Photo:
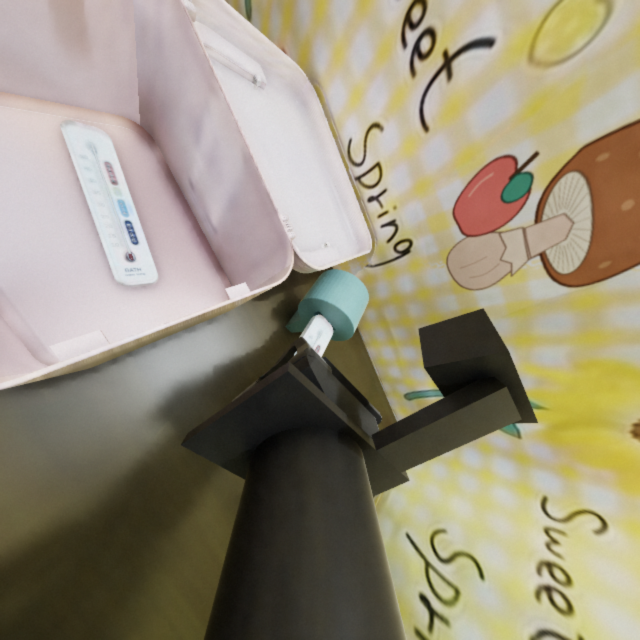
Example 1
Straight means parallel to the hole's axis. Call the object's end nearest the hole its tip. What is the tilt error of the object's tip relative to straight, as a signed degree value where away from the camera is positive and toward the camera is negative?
+5°

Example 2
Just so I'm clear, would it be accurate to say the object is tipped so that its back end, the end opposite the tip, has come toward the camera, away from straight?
Yes

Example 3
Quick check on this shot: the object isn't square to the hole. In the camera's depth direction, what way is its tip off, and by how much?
Away from the camera, 5°
